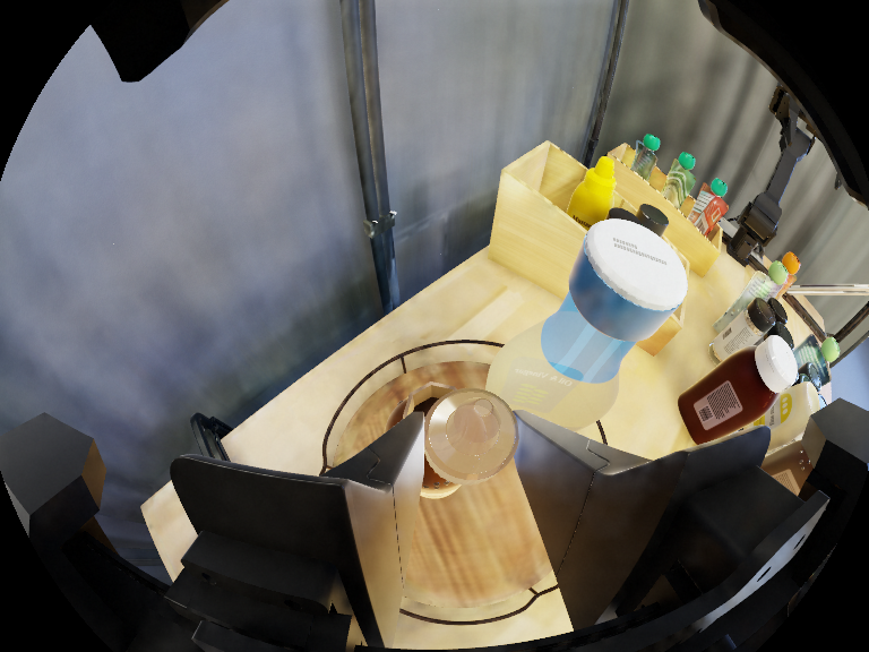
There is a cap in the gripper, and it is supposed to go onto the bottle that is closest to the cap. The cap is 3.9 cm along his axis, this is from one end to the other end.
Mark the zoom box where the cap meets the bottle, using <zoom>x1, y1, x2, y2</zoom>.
<zoom>330, 340, 580, 590</zoom>
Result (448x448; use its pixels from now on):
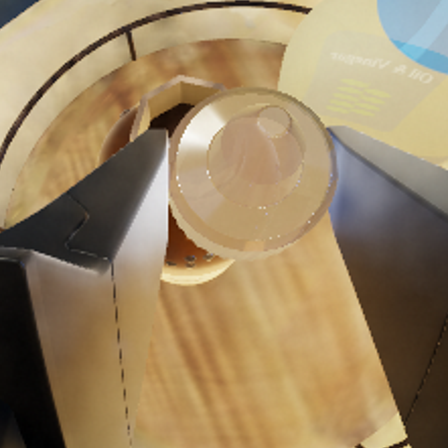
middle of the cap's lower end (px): [244, 185]
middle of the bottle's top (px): [189, 128]
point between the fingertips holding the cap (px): [234, 155]
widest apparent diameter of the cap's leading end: 154 px
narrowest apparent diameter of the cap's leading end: 146 px
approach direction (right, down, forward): [0.00, 0.56, 0.83]
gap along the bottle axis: 3.9 mm
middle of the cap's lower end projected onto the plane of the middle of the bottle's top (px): [242, 189]

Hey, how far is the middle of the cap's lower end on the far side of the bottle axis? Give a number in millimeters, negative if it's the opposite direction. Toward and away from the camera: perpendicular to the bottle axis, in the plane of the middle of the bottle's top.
-11.1

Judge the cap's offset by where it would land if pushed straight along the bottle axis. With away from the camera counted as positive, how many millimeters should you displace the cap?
11.1 mm
